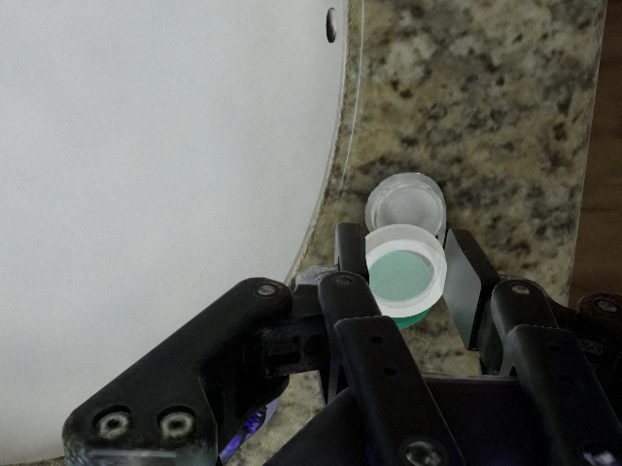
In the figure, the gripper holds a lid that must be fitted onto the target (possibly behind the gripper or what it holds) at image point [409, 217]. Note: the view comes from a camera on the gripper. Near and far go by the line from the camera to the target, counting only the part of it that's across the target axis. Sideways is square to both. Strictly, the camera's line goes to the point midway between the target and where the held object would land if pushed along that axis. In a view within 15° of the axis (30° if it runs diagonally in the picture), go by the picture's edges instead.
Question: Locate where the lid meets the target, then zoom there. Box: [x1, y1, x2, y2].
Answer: [270, 150, 460, 340]
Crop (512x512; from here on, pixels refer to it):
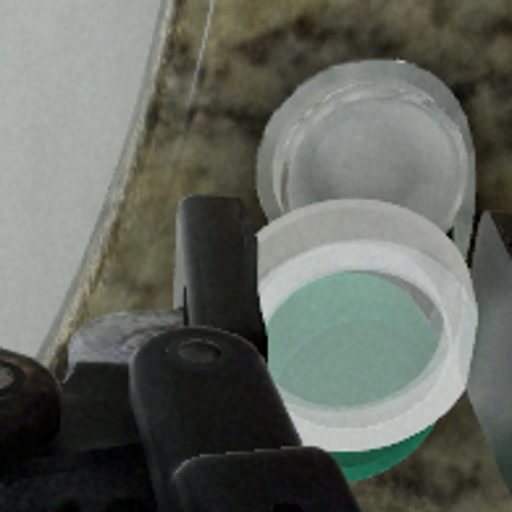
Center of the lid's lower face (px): [343, 312]
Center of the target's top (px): [375, 180]
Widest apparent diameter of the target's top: 194 px
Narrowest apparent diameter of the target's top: 172 px
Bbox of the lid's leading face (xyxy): [214, 197, 473, 418]
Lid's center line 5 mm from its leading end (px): [349, 334]
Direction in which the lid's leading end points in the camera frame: [0.01, -0.46, 0.89]
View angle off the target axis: 26°
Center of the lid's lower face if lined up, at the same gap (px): [434, 263]
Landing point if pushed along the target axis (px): [296, 224]
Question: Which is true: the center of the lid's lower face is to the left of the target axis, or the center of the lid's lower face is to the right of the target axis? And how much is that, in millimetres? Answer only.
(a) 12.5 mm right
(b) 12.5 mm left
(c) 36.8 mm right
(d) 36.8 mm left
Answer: b
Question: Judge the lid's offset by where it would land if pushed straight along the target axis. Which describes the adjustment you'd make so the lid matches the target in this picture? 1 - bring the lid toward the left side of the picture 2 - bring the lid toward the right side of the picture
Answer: 2
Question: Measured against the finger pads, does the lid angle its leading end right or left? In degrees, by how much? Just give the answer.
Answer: 0°
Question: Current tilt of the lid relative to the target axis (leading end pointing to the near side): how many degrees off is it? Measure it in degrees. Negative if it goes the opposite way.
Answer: 2
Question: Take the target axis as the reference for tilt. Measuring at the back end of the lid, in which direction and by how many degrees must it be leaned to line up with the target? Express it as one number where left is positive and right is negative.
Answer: -7°
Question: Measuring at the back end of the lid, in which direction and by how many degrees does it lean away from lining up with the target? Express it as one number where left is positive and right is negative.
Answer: +7°
